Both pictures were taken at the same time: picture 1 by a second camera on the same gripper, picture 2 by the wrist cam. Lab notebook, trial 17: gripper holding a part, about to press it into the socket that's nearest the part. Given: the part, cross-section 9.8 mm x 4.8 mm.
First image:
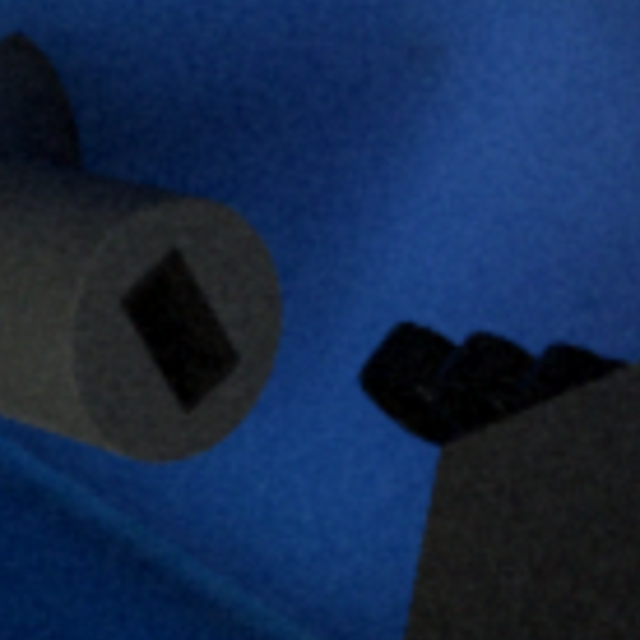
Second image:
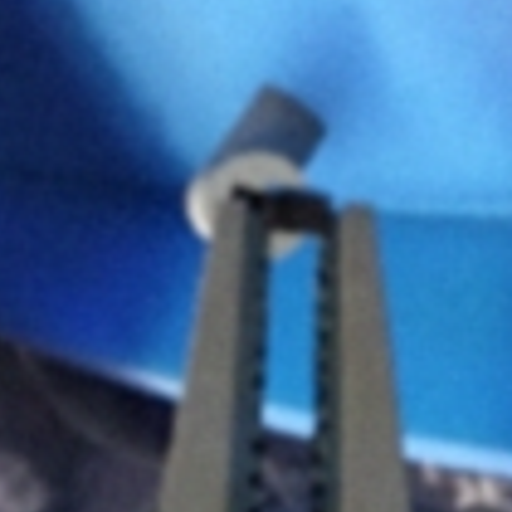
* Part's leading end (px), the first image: (389,379)
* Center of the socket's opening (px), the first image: (181,331)
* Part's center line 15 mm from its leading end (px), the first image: (510,399)
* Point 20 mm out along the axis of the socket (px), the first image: (347,377)
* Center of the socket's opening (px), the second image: (258,207)
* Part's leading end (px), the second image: (294,198)
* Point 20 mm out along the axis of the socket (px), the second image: (273,210)
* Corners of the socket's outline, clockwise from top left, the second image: (236,185), (288,199), (280,228), (227,214)
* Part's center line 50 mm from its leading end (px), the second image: (295,208)
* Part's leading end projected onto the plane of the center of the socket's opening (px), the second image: (277,195)
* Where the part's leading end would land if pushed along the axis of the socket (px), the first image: (221,333)
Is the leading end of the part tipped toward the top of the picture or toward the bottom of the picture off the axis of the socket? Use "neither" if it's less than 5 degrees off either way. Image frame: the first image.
neither
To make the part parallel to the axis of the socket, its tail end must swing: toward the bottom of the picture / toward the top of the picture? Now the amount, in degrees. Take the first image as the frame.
Down, 4 degrees
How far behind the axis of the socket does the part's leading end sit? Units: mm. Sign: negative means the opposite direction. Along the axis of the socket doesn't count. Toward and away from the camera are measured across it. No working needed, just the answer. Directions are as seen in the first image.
4
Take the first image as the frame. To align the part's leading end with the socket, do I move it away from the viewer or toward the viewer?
Toward
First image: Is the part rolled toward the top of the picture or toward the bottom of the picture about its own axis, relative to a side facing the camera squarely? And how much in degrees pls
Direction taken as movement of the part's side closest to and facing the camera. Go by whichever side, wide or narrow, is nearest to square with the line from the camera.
Up, 33 degrees
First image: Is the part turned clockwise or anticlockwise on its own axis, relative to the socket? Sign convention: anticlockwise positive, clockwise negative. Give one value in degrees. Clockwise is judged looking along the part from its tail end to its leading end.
9
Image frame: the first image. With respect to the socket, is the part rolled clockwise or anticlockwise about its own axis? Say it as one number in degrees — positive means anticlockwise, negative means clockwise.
9
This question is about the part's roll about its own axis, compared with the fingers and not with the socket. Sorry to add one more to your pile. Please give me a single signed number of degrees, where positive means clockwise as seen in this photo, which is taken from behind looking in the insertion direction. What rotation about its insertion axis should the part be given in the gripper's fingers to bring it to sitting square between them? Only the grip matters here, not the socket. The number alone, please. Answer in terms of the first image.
-5
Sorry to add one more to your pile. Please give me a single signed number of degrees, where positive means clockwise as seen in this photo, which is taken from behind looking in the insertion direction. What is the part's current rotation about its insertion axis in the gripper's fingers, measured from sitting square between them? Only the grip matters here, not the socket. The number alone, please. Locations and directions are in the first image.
5
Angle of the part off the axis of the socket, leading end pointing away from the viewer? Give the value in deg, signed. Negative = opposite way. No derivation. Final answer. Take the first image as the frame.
9
